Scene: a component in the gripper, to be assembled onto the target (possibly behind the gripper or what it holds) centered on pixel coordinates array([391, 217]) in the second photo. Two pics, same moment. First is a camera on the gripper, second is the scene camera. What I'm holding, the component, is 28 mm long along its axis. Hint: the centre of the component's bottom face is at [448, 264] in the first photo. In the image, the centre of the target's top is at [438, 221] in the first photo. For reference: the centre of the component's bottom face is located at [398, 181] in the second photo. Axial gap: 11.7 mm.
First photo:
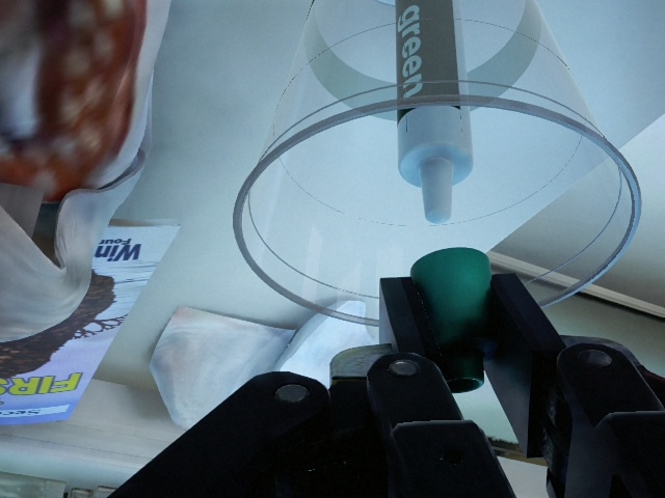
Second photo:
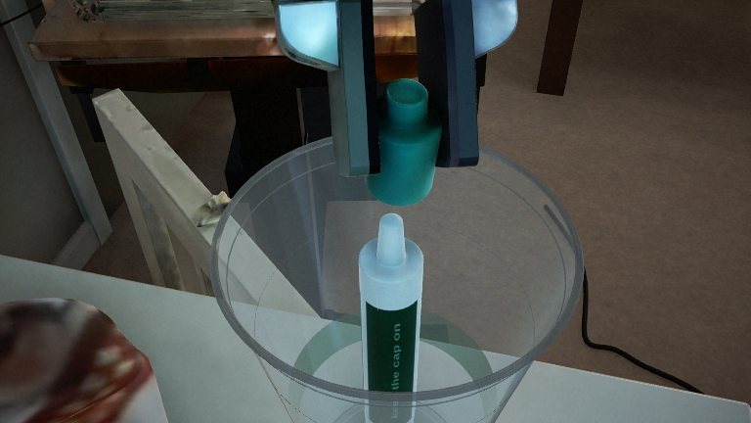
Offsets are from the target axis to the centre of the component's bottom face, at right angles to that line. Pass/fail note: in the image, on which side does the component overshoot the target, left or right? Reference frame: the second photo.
Right
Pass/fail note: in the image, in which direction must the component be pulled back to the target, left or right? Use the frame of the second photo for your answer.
Left
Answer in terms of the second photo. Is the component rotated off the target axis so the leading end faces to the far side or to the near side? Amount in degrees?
Far side, 3.7°
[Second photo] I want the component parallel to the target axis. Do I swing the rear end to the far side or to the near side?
Far side
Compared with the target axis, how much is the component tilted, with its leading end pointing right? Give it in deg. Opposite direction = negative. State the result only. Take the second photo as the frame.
-2.7
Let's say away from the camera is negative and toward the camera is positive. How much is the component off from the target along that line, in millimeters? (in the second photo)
-0.7 mm
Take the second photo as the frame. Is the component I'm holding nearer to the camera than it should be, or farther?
It's farther than it should be.
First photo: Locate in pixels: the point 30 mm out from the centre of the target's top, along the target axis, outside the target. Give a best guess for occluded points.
[446, 340]
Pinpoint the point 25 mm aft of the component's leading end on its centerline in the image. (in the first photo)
[458, 373]
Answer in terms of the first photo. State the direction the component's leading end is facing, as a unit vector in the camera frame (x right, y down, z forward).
[-0.01, -0.88, 0.48]
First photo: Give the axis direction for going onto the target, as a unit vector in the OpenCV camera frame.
[0.02, -0.84, 0.54]
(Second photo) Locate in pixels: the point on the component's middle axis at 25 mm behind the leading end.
[405, 101]
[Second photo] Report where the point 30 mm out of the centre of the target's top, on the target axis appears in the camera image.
[393, 122]
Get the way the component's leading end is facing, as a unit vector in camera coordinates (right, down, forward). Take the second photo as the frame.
[-0.04, 0.69, 0.73]
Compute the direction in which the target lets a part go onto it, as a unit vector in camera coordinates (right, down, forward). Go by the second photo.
[0.00, 0.73, 0.68]
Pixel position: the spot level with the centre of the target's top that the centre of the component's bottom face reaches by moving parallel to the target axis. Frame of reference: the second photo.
[397, 215]
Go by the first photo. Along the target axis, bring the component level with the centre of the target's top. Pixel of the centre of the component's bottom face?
[445, 220]
